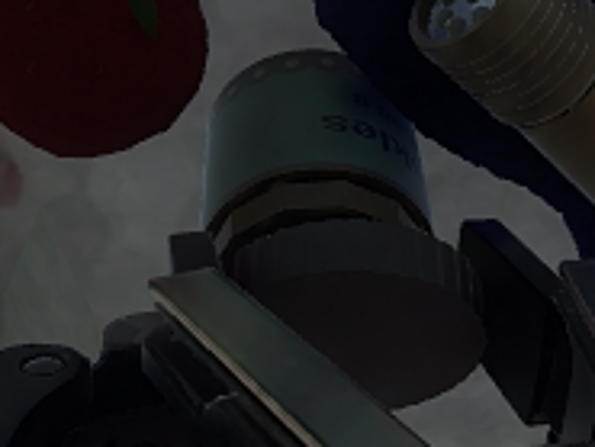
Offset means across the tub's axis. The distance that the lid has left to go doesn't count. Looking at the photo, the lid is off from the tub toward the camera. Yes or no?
Yes
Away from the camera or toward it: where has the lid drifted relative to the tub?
Toward it
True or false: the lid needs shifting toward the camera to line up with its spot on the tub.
False
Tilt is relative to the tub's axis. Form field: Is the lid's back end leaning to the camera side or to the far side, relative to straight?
The back end leans 10° to the far side.
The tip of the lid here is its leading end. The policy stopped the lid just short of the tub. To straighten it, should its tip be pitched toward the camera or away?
Its tip should be pitched away from the camera.
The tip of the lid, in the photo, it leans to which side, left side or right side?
right
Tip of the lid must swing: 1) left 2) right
1
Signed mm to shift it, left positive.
4 mm
